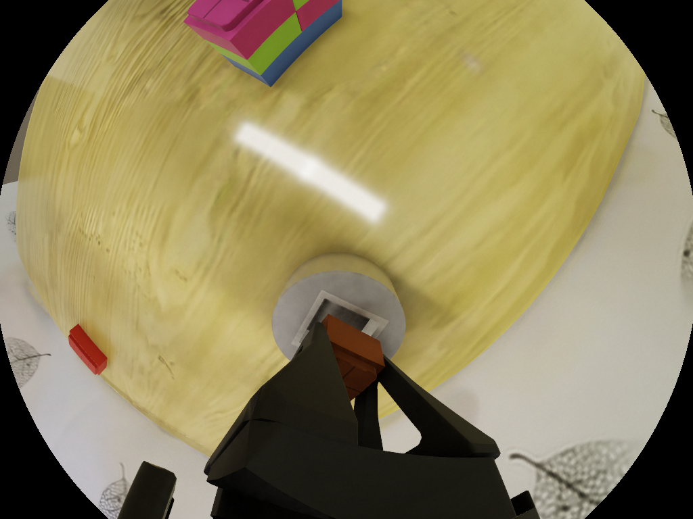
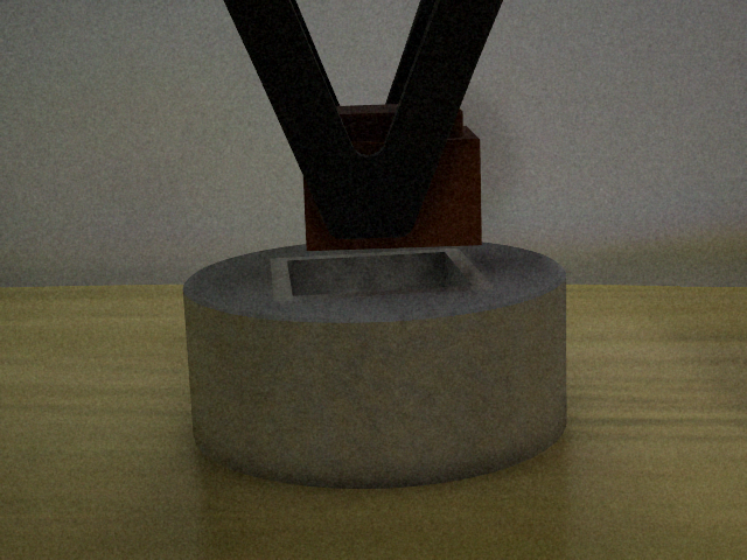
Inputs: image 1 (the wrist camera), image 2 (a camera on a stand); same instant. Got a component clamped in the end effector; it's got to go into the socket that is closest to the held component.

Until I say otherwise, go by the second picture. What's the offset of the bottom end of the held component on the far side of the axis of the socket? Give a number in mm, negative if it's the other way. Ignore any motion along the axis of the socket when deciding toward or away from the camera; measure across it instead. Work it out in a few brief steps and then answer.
The second picture: leading end at (392, 234), socket at (374, 272)
The first picture: leading end at (337, 348), socket at (338, 333)
Let g be the gap along the axis, d the offset away from the second picture's camera, and s the offset to the right in the second picture
s ≈ 3.8 mm
In the second picture it looks 7.3 mm out along the axis: 0.98 g + 0.21 d = 7.3
In the first picture it looks -0.2 mm across the axis (right is positive): 0.84 d - 0.54 s = -0.2
Solving: g = 7.0 mm, d = 2.2 mm
Answer: 2.2

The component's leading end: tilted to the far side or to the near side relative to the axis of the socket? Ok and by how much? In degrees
Near side, 1°

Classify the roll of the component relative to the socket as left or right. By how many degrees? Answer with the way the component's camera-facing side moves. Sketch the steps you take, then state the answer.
Across its leading end, its midline runs from (310, 236) to (474, 231)
Matched to the socket, that would run from (310, 238) to (473, 230)
So it's rolled about 6° left
Answer: Left, 6°

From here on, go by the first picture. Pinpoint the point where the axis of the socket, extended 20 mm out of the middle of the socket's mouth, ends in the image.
(337, 359)

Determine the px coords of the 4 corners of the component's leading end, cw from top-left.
(328, 313), (380, 341), (345, 376), (296, 353)

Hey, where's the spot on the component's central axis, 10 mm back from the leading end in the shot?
(337, 361)

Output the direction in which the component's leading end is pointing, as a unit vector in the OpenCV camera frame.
[-0.03, -0.34, 0.94]

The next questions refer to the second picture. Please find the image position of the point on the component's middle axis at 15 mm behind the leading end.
(390, 156)

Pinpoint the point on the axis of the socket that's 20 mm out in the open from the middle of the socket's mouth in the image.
(370, 169)

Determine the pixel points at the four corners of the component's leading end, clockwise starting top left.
(314, 224), (468, 219), (482, 245), (306, 251)

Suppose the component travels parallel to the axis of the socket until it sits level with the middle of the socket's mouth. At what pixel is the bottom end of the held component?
(393, 269)

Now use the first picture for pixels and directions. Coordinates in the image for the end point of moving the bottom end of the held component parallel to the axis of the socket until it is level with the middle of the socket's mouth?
(337, 340)

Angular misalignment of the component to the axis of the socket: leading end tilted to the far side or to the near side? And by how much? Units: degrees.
Near side, 1°

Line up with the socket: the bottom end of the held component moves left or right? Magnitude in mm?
Right, 0.2 mm
